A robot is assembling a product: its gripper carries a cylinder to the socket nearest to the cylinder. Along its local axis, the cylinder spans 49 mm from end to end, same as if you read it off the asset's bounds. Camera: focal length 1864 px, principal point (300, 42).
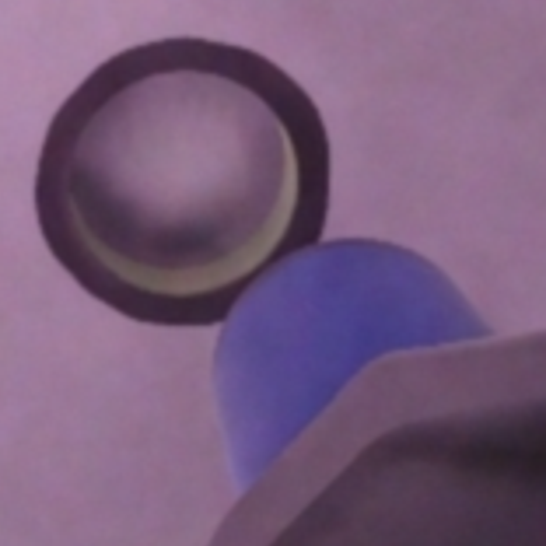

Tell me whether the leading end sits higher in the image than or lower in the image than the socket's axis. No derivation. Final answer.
Lower

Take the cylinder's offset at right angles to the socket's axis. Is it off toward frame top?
No

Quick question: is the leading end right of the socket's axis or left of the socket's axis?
Right

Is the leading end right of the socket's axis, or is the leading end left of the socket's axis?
Right
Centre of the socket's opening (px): (184, 184)
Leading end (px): (349, 372)
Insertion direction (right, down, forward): [-0.13, -0.14, 0.98]

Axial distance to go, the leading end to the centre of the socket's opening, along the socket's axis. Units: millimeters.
Unclear when looking along the axis: probably 30 to 45 mm. A side view would settle it.
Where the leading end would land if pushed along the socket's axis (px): (279, 236)
